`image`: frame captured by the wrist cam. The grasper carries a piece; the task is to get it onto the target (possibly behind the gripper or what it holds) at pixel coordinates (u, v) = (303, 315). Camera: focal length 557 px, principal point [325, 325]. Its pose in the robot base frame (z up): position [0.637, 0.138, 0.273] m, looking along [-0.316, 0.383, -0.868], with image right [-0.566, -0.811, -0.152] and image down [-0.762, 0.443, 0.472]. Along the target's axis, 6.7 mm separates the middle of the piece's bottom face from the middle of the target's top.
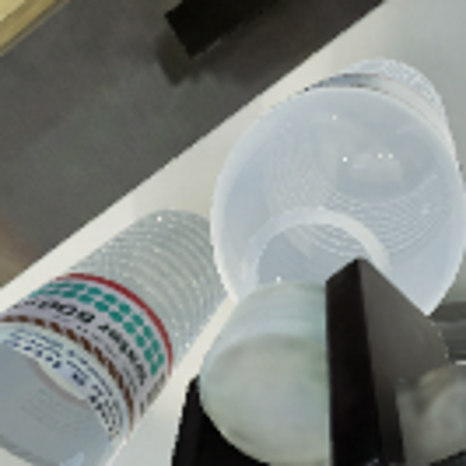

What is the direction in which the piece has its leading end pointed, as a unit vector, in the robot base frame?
[0.01, 0.00, -1.00]
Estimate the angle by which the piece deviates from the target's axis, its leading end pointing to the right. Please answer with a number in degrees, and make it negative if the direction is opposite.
0
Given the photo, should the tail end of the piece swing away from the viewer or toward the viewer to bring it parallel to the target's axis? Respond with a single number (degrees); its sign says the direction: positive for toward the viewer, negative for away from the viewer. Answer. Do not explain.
0
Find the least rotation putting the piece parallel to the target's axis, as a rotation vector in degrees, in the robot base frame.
[0, 0, 0]
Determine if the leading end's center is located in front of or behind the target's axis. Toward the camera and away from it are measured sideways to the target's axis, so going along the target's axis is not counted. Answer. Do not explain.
behind
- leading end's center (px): [302, 354]
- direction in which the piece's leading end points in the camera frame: [0.15, -0.48, 0.86]
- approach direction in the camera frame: [0.15, -0.47, 0.87]
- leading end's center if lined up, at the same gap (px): [295, 334]
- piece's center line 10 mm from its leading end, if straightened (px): [290, 388]
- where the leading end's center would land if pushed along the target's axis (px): [310, 334]
